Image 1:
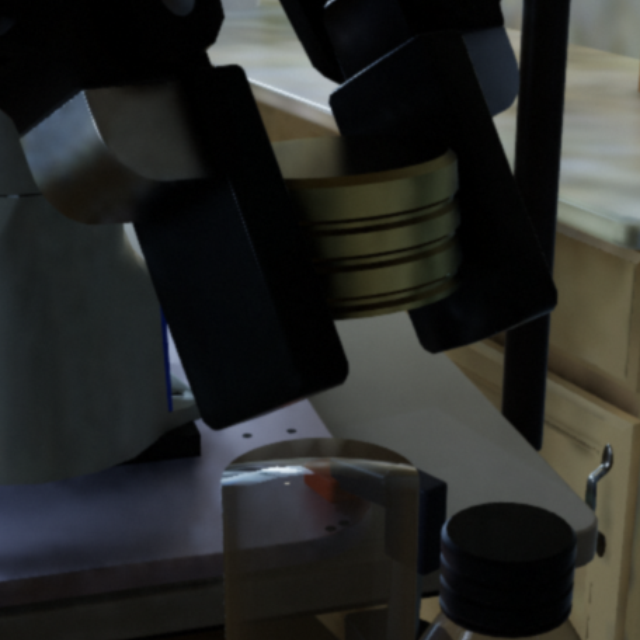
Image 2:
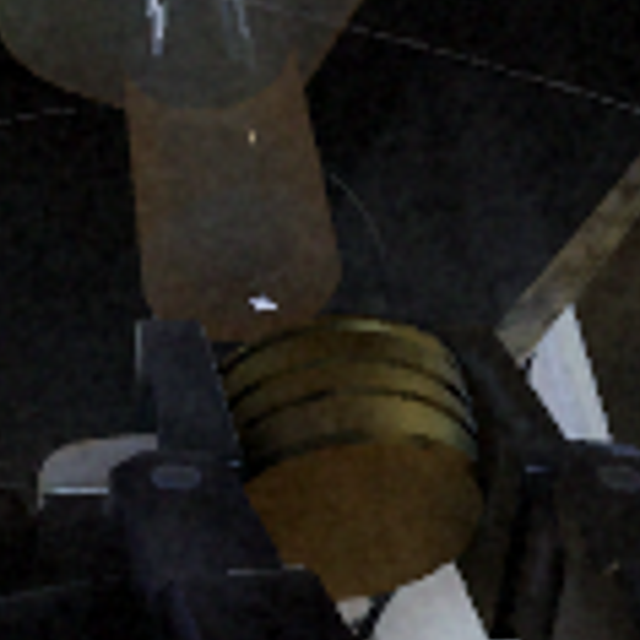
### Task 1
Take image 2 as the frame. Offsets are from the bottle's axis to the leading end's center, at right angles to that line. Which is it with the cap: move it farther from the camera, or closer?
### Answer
Move it farther from the camera, 3 mm.
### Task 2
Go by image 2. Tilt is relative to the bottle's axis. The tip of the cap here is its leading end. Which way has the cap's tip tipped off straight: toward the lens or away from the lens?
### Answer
Away from the lens, by 6°.
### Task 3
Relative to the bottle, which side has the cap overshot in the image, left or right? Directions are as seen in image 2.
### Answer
Right
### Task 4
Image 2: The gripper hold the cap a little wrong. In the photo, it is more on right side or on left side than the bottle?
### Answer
Right side
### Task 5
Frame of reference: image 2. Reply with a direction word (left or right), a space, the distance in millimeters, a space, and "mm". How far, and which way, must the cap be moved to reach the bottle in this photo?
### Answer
left 8 mm
